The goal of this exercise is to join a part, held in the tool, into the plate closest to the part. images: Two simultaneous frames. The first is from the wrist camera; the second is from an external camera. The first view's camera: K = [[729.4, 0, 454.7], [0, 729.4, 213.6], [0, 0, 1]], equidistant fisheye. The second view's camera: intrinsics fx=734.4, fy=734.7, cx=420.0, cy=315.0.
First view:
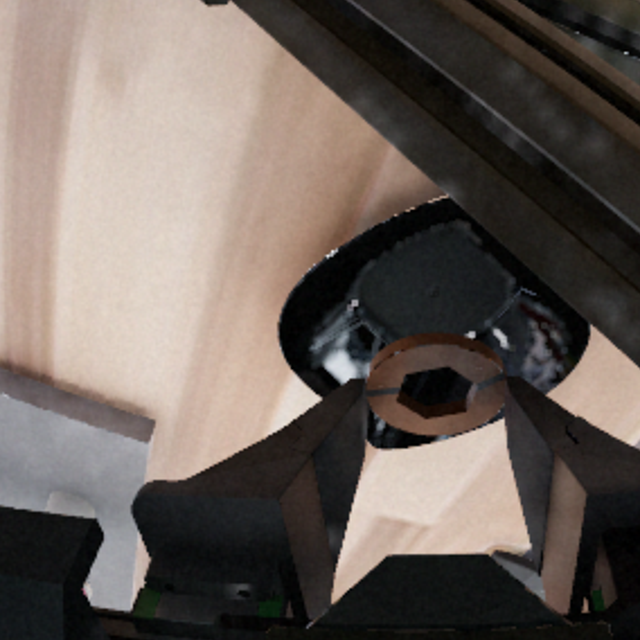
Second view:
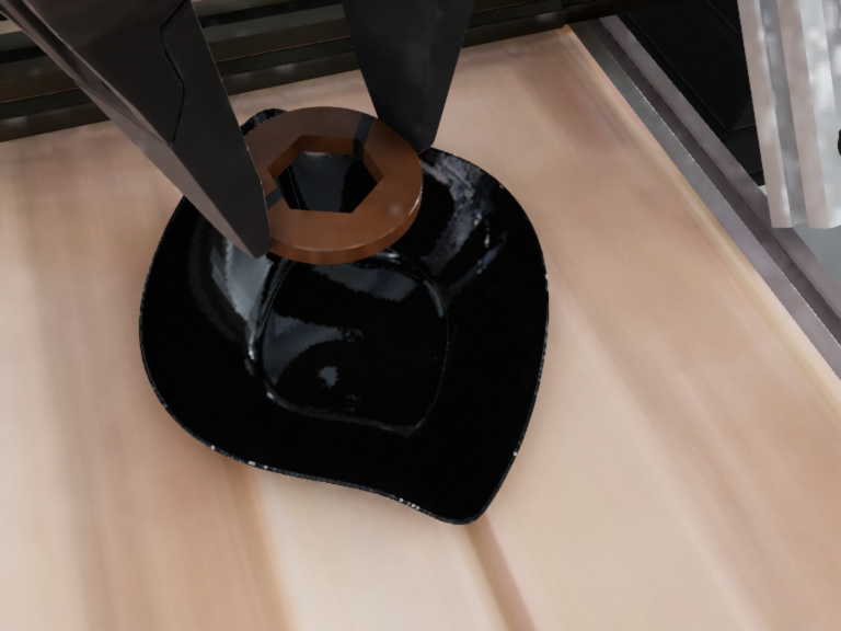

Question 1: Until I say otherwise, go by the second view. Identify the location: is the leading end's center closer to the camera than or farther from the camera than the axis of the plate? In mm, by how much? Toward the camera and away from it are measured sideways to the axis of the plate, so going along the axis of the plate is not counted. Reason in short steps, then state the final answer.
The second view: leading end at (326, 189), plate at (351, 281)
The first view: leading end at (436, 380), plate at (433, 341)
Let g be the gap along the axis, d the offset away from the second view's camera, and s the offset to the right in the second view
s ≈ -4.4 mm
In the second view it looks 17.8 mm out along the axis: 0.58 g + 0.81 d + 0.02 s = 17.8
In the first view it looks 10.2 mm out along the axis: 0.72 g - 0.54 d + 0.44 s = 10.2
Solving: g = 21.7 mm, d = 6.5 mm
Answer: 6.5 mm farther

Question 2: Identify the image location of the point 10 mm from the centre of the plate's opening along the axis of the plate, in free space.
(351, 252)

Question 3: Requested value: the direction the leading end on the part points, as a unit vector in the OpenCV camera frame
[-0.08, 0.54, 0.84]

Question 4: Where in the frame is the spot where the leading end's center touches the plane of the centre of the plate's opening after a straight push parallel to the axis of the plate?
(330, 257)

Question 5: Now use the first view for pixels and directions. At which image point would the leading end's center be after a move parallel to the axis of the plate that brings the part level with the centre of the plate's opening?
(436, 322)

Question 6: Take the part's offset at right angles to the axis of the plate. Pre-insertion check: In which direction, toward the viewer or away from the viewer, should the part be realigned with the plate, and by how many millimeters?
Away from the viewer, 7.8 mm
